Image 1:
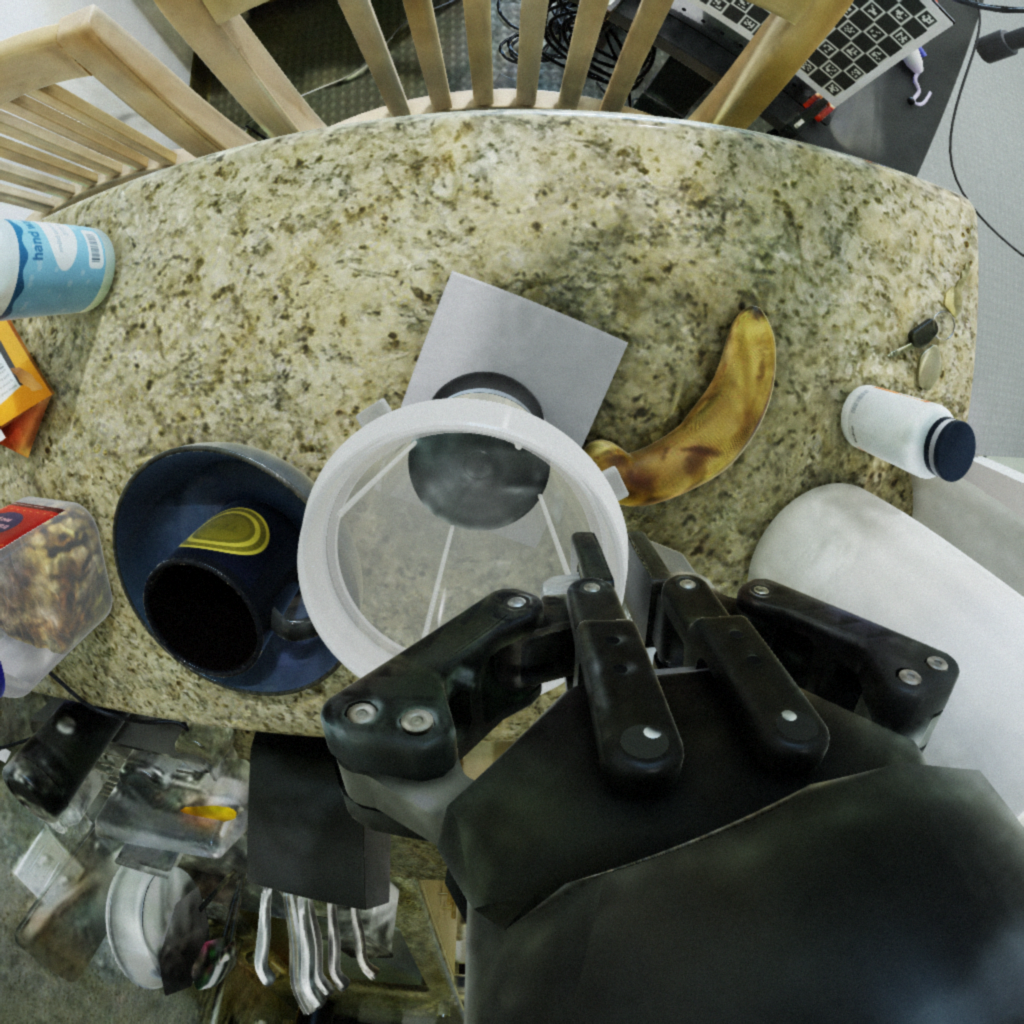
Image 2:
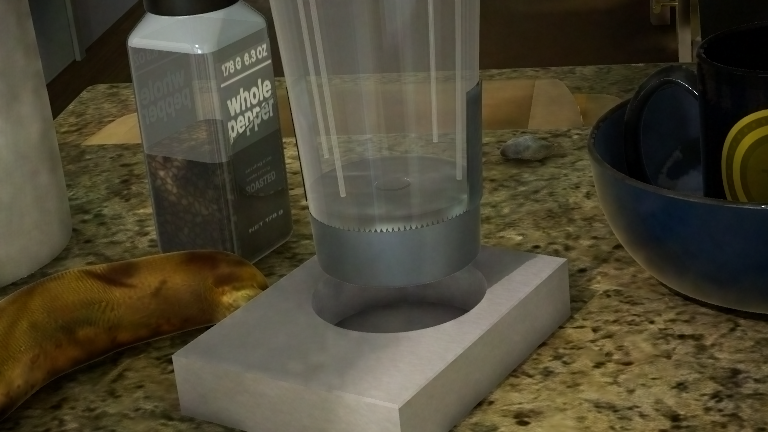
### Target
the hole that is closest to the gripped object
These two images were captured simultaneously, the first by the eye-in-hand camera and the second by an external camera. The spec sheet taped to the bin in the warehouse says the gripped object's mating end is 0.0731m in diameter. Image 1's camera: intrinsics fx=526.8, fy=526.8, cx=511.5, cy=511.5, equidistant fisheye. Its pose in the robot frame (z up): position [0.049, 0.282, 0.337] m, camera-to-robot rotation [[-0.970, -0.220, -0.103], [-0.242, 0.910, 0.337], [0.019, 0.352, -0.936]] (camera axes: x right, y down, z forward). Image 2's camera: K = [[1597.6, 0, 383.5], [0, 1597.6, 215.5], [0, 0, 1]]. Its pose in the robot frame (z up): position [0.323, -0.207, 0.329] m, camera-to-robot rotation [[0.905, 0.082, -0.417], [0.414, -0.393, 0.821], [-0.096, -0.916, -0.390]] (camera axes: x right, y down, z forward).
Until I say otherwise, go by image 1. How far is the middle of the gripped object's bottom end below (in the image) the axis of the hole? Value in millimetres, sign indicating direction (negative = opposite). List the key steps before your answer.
Leading end at [481, 449], hole at [483, 435]
Gap along the axis ≈ 15.8 mm
Pushed straight in, it lands at [482, 442]
Its miss has a component of 7.6 px down in the image
Scale that way ≈ 1.63 px/mm
Offset = 7.6 / 1.63 = 4.7 mm
Answer: 4.7
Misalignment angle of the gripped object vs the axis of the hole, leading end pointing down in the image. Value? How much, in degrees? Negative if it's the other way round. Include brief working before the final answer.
Leading end at [481, 449]
50 mm back along its center line: [477, 475]
If it were straight, that would be at [477, 473]
The difference has a component of 1.5 px down in the image
At about 1.99 px/mm, that's 1.5 / 1.99 = 0.8 mm
Its back end leans asin(0.8 / 50) = 1° that way, so its leading end points up in the image
Answer: -1
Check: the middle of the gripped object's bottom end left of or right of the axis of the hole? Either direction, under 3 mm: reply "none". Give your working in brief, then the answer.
Leading end at [481, 449], hole at [483, 435]
Gap along the axis ≈ 15.8 mm
Pushed straight in, it lands at [482, 442]
Its miss has a component of 1.4 px left
Scale that way ≈ 1.67 px/mm
Offset = 1.4 / 1.67 = 0.8 mm
Answer: none
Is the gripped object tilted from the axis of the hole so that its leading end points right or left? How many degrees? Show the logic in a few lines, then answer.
Leading end at [481, 449]
50 mm back along its center line: [477, 475]
If it were straight, that would be at [477, 473]
The difference has a component of 0.6 px left
At about 2.08 px/mm, that's 0.6 / 2.08 = 0.3 mm
Its back end leans asin(0.3 / 50) = 0° that way
Answer: 0°
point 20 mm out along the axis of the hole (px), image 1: [482, 442]
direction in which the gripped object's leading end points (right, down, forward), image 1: [-0.01, -0.37, 0.93]
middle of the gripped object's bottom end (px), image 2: [399, 254]
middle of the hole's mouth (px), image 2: [398, 291]
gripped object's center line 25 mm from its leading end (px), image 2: [394, 200]
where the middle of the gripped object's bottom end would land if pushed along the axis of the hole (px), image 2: [402, 287]
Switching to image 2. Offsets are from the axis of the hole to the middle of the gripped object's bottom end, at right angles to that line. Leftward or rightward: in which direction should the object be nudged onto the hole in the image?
Leftward
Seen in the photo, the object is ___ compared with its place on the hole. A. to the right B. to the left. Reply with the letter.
A
